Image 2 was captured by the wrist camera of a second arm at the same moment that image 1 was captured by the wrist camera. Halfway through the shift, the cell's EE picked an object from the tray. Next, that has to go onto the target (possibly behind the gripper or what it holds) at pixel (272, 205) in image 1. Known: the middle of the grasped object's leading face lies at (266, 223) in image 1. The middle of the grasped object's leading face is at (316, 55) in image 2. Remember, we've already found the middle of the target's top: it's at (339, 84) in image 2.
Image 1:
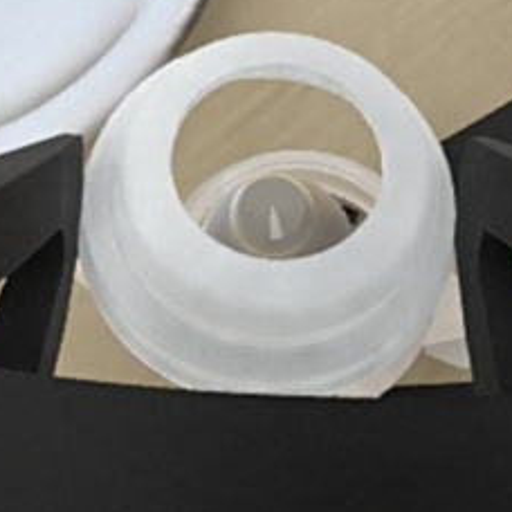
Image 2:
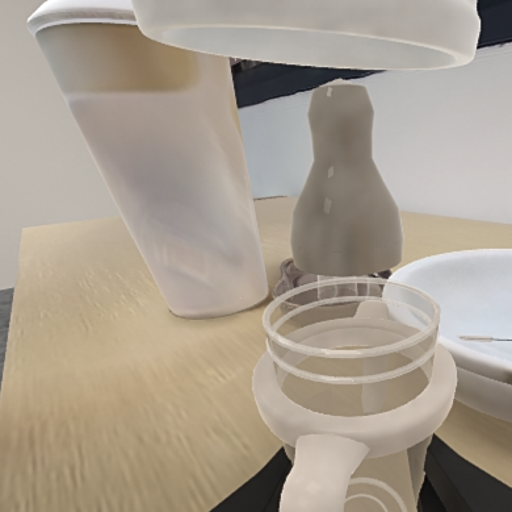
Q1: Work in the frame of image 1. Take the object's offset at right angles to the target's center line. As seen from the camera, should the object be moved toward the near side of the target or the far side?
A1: far
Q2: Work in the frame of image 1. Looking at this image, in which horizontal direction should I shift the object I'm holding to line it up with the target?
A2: To the right.
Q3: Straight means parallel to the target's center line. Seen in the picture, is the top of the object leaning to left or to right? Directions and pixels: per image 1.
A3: right
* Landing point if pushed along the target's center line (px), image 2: (319, 85)
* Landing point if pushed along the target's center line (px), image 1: (267, 230)
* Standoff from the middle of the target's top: 3.7 mm
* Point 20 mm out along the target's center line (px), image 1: (266, 162)
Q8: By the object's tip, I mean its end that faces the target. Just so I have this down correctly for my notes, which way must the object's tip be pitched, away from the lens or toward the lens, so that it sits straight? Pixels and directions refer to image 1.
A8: Away
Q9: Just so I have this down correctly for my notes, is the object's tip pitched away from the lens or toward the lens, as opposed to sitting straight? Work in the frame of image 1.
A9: Toward
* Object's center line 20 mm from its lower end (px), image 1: (276, 169)
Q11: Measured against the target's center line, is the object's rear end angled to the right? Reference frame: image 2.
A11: Yes
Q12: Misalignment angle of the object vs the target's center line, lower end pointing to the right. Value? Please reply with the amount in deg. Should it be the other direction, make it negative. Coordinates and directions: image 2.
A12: -4
